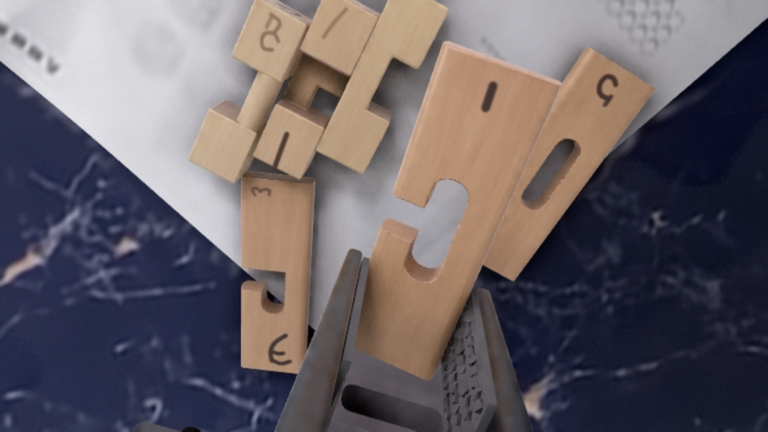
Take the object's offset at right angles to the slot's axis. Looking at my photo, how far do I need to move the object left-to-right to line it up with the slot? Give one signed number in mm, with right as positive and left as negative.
+7 mm

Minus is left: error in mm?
-7 mm

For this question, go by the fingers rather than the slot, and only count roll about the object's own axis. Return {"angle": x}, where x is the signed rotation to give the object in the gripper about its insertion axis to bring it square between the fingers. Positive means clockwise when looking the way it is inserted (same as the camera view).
{"angle": -12}

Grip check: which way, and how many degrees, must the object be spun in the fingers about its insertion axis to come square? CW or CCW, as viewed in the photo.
CCW 12°

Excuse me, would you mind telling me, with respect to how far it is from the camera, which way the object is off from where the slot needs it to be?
Too far from the camera

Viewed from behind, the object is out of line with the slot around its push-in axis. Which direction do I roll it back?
Counterclockwise

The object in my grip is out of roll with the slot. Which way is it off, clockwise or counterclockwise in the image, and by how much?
Clockwise, by 12°.

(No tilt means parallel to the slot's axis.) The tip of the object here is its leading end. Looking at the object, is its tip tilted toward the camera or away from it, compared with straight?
away
